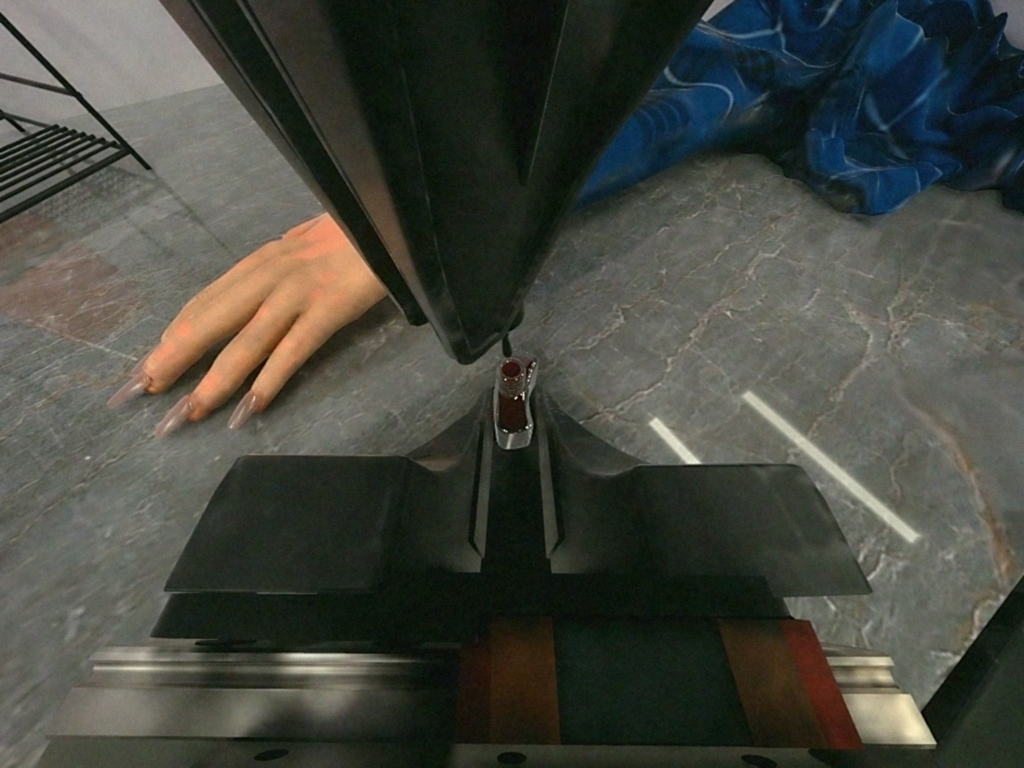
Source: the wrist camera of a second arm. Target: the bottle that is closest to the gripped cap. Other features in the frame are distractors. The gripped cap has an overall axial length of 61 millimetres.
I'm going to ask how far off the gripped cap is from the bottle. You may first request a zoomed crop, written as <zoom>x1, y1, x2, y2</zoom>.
<zoom>460, 300, 560, 400</zoom>
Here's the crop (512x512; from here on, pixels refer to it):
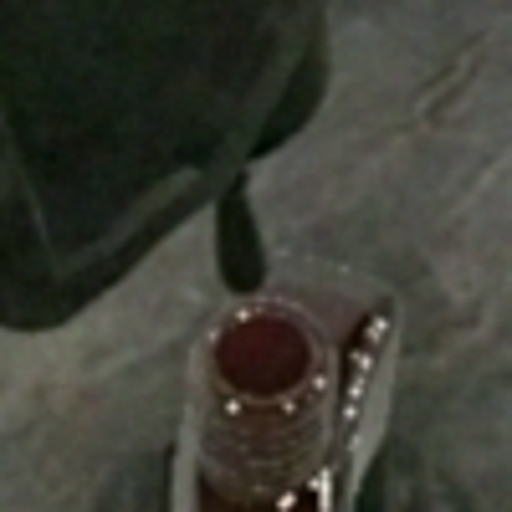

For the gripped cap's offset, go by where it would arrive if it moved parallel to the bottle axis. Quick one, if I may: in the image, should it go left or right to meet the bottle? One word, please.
right

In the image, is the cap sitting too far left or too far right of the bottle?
Left

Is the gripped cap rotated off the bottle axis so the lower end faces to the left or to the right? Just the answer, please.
right

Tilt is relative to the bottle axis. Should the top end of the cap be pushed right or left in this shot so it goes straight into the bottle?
Right.

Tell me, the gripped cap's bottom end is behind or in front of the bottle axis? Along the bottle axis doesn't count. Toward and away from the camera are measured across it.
behind

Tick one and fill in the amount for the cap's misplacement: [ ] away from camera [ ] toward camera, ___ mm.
Away from camera, 1 mm

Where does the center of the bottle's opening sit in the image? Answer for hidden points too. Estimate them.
(262, 355)

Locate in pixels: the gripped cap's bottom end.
(245, 278)

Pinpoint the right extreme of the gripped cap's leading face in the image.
(272, 276)

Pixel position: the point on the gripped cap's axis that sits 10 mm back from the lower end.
(230, 203)

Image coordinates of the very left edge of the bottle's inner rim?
(214, 357)

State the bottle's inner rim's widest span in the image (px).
96 px

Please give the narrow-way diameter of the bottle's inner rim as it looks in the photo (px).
81 px

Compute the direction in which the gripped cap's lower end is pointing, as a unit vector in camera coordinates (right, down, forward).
[0.09, 0.41, 0.91]

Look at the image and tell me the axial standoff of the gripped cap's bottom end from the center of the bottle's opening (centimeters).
0.9 cm

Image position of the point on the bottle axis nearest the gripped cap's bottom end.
(260, 292)

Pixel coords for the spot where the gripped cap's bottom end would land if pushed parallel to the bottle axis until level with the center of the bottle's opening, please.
(248, 342)
